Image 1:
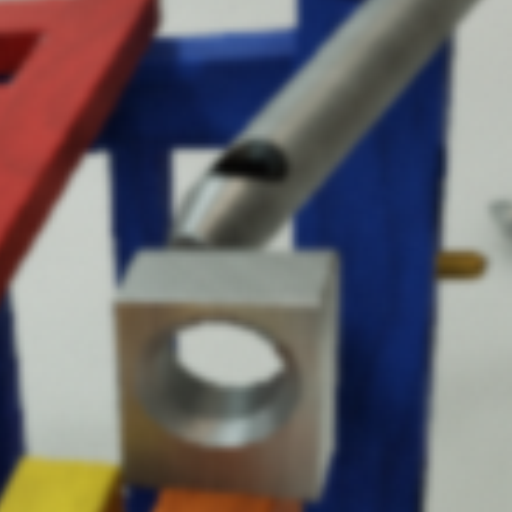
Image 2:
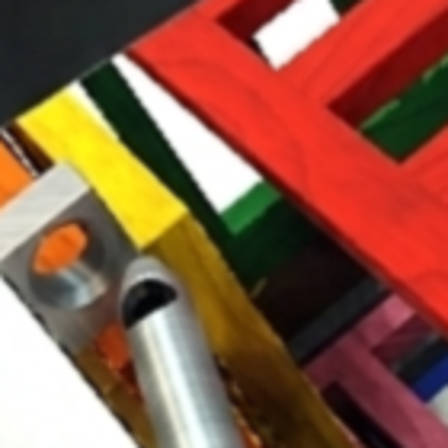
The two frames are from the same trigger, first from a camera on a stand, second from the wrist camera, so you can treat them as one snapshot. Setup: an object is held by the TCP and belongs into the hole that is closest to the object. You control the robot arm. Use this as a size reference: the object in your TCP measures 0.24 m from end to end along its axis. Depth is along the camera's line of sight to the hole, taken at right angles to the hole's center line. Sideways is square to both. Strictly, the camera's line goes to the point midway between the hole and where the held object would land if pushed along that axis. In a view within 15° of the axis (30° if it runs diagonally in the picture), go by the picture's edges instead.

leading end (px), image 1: (191, 257)
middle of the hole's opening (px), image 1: (234, 330)
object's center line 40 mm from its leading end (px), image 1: (386, 41)
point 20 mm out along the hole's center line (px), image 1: (278, 213)
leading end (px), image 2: (144, 273)
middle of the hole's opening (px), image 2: (74, 263)
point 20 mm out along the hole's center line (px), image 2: (146, 345)
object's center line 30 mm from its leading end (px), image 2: (198, 438)
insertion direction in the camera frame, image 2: [-0.46, -0.41, 0.79]
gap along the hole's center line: 11 mm
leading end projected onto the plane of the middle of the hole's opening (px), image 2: (105, 232)
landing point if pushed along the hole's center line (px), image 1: (164, 321)

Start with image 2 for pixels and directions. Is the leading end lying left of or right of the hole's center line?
right

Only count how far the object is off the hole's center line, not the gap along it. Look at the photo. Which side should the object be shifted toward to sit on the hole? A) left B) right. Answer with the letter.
A

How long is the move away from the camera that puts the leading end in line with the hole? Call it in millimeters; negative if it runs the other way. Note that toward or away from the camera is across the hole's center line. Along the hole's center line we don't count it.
0

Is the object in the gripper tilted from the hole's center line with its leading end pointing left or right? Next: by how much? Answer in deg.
right, 13.7°

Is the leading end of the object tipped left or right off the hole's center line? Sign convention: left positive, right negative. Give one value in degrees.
-13.7

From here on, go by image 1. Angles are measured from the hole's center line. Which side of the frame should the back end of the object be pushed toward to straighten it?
Left

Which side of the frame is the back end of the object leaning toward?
Right
